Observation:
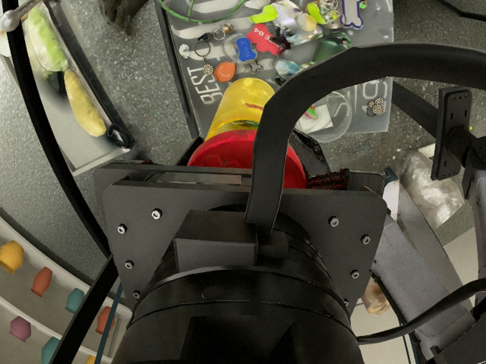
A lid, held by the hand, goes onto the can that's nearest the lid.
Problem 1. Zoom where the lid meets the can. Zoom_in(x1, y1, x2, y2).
zoom_in(90, 20, 330, 260)
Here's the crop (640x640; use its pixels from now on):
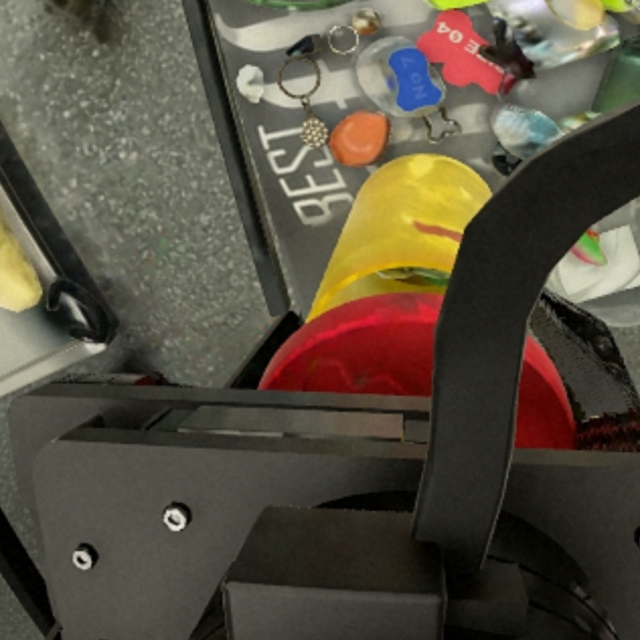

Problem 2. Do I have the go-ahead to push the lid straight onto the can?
No. Shift the lid 1.1 mm left and 13.3 mm farther from the camera. Then slide it straight on.
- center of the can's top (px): [412, 367]
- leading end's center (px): [411, 437]
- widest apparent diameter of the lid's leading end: 316 px
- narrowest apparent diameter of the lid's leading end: 252 px
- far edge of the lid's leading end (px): [404, 545]
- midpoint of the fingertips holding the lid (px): [411, 445]
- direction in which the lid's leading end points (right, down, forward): [0.03, -0.60, 0.80]
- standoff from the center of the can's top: 57.7 mm
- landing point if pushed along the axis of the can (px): [416, 335]
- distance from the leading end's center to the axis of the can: 13.4 mm
